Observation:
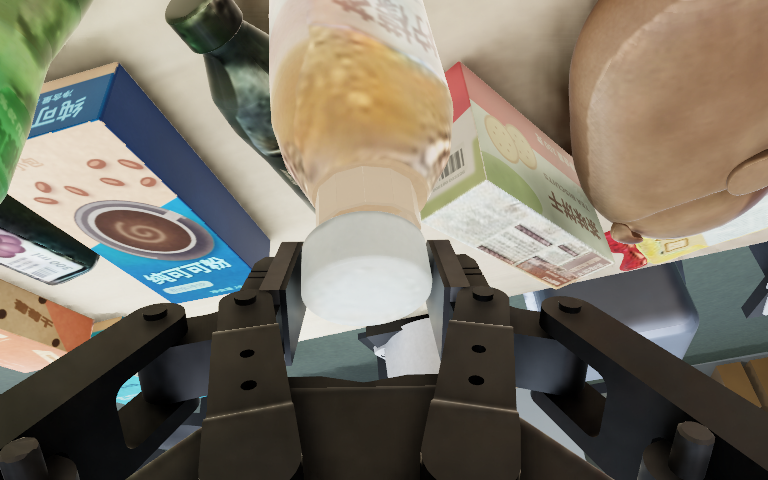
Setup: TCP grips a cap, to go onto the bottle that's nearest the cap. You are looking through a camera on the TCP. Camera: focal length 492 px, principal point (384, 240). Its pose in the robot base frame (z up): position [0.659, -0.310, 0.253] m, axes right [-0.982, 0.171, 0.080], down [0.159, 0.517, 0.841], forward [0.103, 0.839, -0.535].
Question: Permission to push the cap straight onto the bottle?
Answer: No. Swing the cap's rear end 5 degrees farther from the camera, pivoting on its leading end. Shift the cap 2.0 mm right and 2.1 mm closer to the camera. Then push it straight on.
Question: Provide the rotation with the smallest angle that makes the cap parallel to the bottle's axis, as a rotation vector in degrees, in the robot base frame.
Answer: [-5, 2, 0]
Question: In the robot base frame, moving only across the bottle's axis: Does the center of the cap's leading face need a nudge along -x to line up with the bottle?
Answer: yes
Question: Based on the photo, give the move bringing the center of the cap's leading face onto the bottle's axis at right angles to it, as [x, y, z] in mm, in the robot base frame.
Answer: [-2.3, -1.7, 0.0]
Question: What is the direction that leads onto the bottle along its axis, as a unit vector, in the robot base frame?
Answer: [0.00, 0.00, -1.00]
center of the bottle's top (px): (368, 233)
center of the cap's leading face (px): (363, 250)
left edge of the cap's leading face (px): (301, 255)
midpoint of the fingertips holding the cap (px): (366, 275)
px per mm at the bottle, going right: 3.2
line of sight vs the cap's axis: 53 degrees
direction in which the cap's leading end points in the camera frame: [-0.09, -0.79, 0.61]
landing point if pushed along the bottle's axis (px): (363, 237)
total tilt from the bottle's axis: 5 degrees
